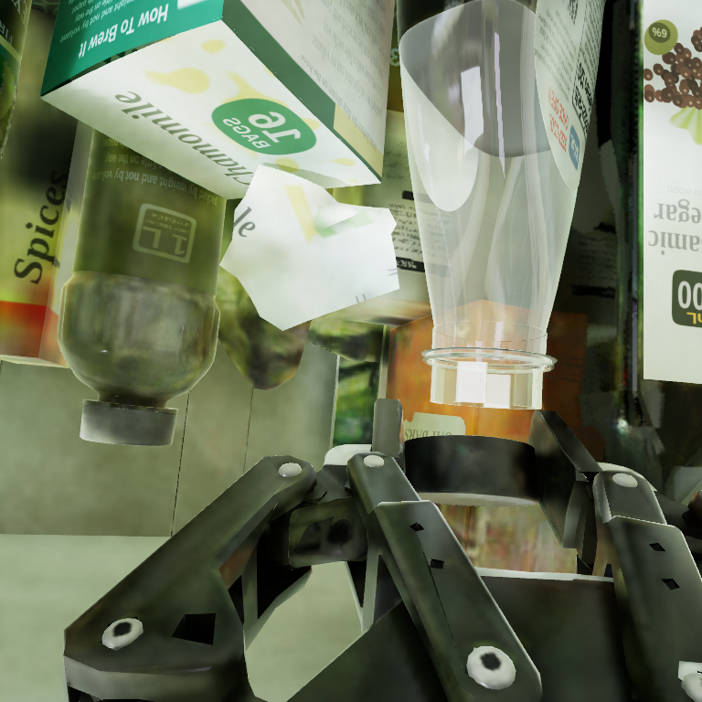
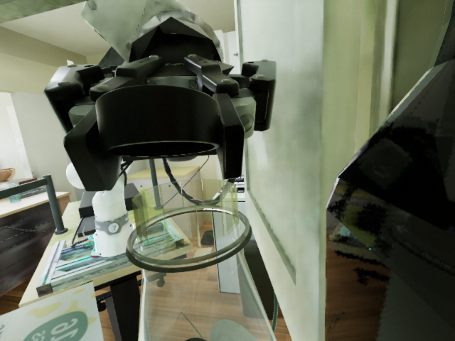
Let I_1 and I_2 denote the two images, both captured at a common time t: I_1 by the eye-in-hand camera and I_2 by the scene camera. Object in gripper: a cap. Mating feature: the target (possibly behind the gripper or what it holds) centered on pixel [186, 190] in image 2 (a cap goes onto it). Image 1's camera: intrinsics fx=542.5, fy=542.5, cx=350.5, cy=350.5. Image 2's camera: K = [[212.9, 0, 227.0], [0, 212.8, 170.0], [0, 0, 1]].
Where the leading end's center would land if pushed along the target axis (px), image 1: [468, 403]
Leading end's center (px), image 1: [466, 447]
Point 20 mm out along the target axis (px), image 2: [178, 128]
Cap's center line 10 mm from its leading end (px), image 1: [466, 481]
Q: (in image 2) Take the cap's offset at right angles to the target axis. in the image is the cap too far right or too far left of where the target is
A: too far left
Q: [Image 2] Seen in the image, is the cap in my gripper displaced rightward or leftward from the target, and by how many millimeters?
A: Leftward, 5.3 mm
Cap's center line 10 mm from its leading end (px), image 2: [163, 122]
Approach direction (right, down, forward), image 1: [0.09, -0.99, 0.13]
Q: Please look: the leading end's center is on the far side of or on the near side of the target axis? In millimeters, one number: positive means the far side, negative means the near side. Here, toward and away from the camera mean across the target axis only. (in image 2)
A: 8.4
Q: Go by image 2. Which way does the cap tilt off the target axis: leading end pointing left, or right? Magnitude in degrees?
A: Left, 4 deg
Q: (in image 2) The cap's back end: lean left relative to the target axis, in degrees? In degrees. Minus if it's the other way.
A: -4
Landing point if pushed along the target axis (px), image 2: [169, 186]
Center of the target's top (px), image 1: [484, 406]
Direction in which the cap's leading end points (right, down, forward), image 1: [0.05, -0.94, 0.33]
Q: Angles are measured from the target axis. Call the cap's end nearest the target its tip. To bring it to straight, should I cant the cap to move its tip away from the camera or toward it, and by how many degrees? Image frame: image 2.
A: Tip away from the camera, 12°
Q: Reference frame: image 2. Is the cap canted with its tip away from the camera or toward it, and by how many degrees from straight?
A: Tip toward the camera, 12°
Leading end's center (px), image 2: [165, 151]
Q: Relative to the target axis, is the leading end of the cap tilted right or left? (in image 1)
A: Left
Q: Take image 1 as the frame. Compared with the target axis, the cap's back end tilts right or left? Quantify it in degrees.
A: Right, 4 deg
